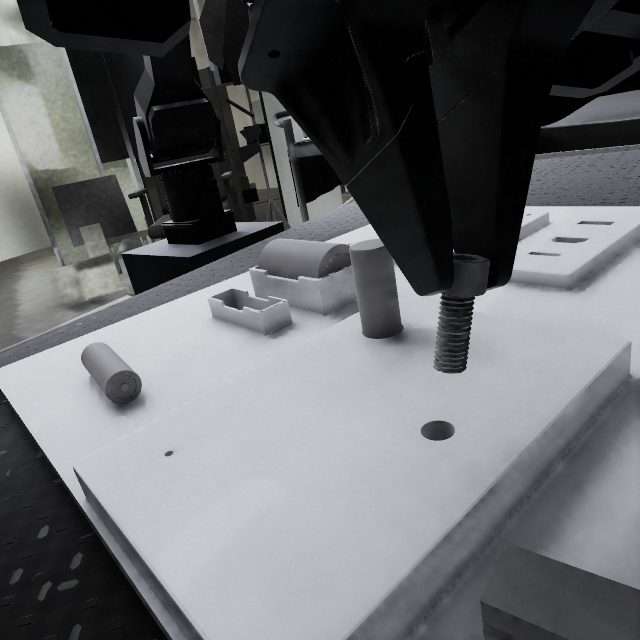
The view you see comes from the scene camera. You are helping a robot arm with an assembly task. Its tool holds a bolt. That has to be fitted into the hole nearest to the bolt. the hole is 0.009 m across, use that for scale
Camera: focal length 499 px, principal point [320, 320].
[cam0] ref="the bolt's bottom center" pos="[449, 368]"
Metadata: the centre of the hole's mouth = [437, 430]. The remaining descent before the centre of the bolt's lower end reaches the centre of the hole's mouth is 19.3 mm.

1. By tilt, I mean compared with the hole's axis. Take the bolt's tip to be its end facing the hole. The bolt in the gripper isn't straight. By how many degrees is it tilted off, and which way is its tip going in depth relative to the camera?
7°, tip toward the camera
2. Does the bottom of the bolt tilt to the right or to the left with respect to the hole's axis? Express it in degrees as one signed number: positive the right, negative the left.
-11
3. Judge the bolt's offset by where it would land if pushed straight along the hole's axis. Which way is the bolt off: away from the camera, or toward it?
toward
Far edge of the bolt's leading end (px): [448, 362]
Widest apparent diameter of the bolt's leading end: 33 px
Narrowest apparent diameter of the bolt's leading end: 12 px
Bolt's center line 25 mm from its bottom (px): [460, 271]
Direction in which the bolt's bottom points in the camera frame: [-0.03, 0.96, 0.29]
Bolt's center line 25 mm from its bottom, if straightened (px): [440, 274]
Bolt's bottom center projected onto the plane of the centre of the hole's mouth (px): [455, 431]
